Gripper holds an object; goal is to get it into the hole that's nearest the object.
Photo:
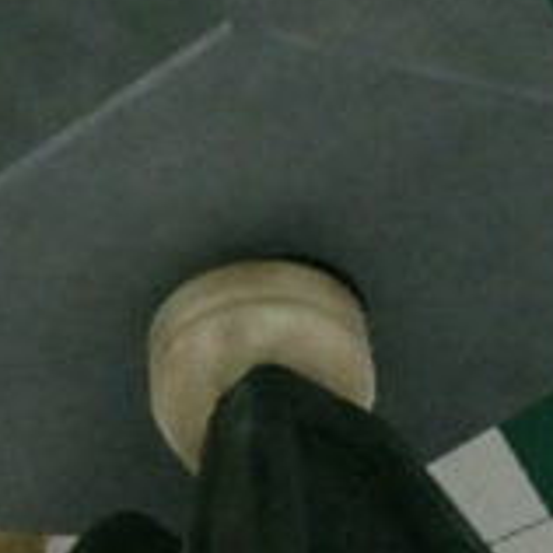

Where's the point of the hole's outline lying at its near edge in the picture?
(236, 262)
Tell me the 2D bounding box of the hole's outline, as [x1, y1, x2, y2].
[149, 255, 365, 403]
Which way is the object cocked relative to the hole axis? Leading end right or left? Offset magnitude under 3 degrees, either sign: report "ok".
right
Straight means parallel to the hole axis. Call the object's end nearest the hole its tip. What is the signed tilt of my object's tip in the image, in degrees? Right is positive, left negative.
8°
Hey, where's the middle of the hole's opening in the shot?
(258, 332)
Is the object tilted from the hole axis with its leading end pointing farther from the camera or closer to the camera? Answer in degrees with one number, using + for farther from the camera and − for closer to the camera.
+7
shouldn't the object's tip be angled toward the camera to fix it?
yes
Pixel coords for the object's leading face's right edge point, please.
(363, 314)
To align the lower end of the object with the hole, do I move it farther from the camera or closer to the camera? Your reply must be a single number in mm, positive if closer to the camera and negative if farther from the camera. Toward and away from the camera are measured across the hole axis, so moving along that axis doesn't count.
-2
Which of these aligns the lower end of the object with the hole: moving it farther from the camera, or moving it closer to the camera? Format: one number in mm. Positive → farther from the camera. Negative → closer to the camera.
+2
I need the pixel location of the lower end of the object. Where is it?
(257, 336)
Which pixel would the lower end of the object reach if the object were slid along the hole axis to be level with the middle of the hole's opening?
(250, 314)
